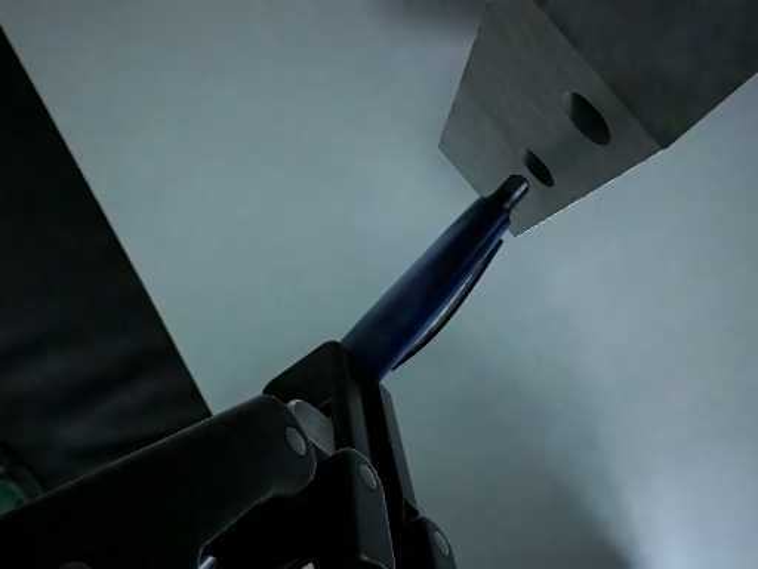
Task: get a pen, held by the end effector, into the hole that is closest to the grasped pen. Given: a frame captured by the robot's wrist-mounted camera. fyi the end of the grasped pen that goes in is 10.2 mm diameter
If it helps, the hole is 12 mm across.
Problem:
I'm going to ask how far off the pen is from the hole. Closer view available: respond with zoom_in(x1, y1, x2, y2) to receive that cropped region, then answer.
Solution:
zoom_in(400, 100, 610, 310)
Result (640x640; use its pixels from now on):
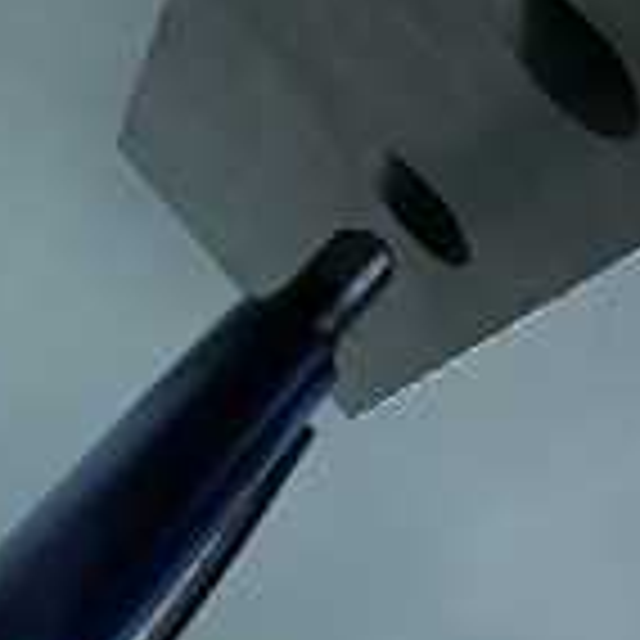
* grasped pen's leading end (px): x=376, y=242
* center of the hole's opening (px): x=415, y=206
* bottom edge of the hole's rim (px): x=465, y=265
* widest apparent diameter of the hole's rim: 156 px
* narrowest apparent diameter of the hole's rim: 48 px
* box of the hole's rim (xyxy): [362, 144, 469, 267]
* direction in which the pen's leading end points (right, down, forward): [0.66, -0.73, 0.18]
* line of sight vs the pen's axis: 65.9°
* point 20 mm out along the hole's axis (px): x=216, y=372
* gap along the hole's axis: 0.30 cm
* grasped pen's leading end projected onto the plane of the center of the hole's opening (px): x=405, y=217
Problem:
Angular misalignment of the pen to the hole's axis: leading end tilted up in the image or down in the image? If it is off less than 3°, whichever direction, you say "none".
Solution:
up
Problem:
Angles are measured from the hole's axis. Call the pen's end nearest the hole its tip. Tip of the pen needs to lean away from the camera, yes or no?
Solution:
No
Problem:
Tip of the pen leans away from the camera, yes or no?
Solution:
Yes
